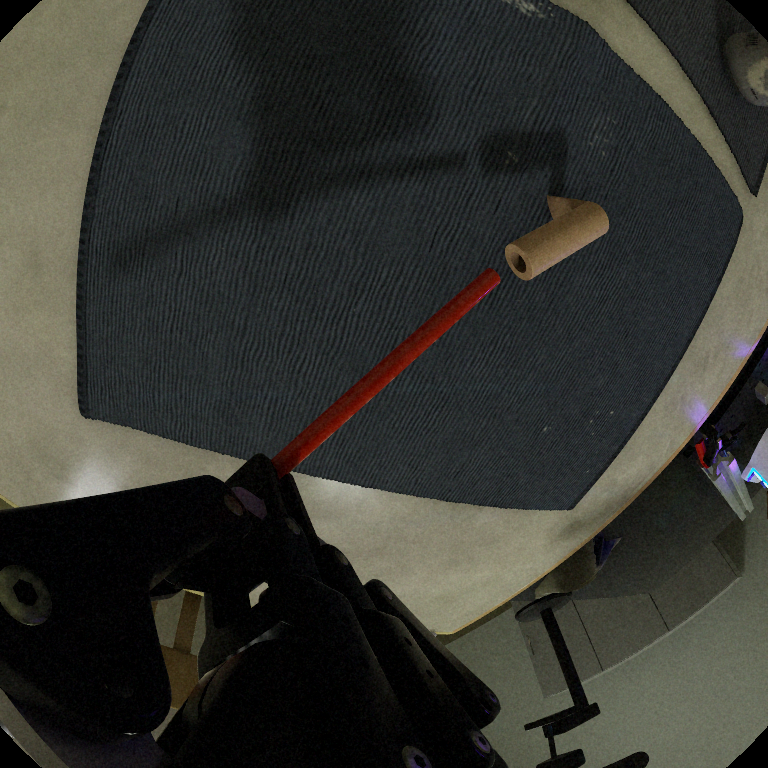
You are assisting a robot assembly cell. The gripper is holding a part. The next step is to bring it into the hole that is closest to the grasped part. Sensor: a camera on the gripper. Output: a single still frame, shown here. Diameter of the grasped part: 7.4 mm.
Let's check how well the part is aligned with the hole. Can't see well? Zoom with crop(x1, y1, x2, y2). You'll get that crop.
crop(440, 210, 550, 320)
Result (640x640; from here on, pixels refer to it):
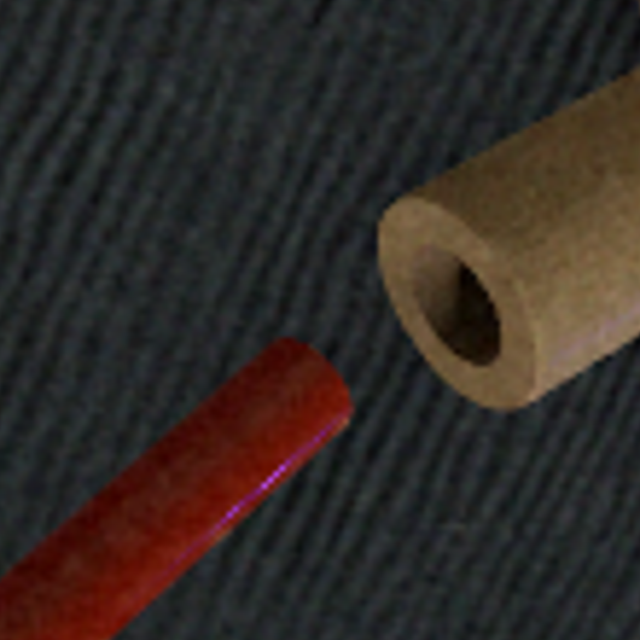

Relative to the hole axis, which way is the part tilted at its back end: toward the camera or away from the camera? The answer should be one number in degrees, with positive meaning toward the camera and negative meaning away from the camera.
6.9

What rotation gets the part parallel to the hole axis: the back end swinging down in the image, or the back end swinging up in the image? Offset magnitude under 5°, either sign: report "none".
up

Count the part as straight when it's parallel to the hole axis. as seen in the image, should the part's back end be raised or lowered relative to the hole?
it should be raised.
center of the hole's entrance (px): (455, 305)
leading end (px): (309, 382)
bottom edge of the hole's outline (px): (490, 365)
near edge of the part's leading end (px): (335, 366)
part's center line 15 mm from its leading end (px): (161, 513)
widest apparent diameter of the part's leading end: 112 px
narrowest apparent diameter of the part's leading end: 57 px
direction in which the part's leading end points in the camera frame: [0.74, -0.66, 0.13]
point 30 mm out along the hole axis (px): (107, 513)
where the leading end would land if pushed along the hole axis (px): (449, 300)
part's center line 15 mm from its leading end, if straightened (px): (130, 489)
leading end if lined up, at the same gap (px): (315, 387)
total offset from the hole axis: 0.6 mm
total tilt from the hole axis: 11.2°
